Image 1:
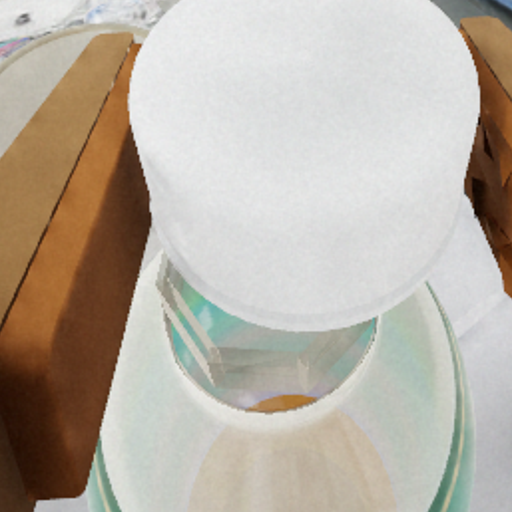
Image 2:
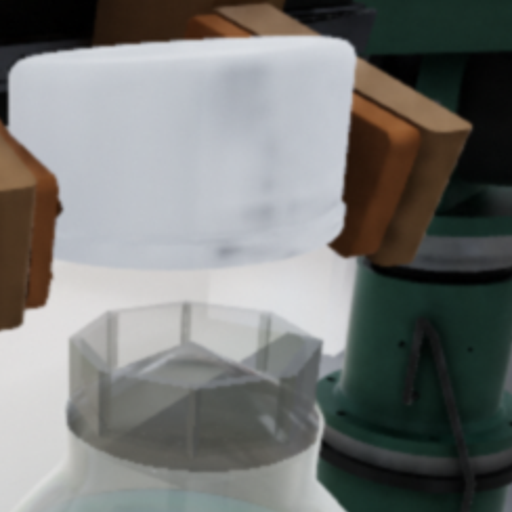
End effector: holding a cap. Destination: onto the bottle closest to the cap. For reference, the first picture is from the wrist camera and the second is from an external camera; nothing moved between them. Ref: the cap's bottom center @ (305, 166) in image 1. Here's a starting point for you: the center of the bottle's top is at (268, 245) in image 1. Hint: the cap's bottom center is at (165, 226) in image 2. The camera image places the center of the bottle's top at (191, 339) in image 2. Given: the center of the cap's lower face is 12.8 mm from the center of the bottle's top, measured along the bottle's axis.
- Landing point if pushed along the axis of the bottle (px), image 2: (161, 350)
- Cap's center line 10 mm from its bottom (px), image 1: (303, 103)
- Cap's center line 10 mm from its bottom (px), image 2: (170, 119)
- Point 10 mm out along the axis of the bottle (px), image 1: (264, 197)
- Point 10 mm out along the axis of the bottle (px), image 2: (195, 246)
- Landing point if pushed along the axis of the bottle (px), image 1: (305, 230)
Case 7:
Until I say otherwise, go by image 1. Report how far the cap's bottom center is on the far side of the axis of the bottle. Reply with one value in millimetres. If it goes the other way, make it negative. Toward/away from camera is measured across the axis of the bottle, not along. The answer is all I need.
+1.4
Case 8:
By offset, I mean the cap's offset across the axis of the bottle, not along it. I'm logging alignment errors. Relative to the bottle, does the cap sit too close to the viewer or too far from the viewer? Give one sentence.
It sits too far from the viewer.
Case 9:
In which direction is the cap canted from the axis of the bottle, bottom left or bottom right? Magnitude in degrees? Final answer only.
1° right
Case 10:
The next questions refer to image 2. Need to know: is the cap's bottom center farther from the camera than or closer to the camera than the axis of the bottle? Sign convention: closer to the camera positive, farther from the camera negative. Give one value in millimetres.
+3.4
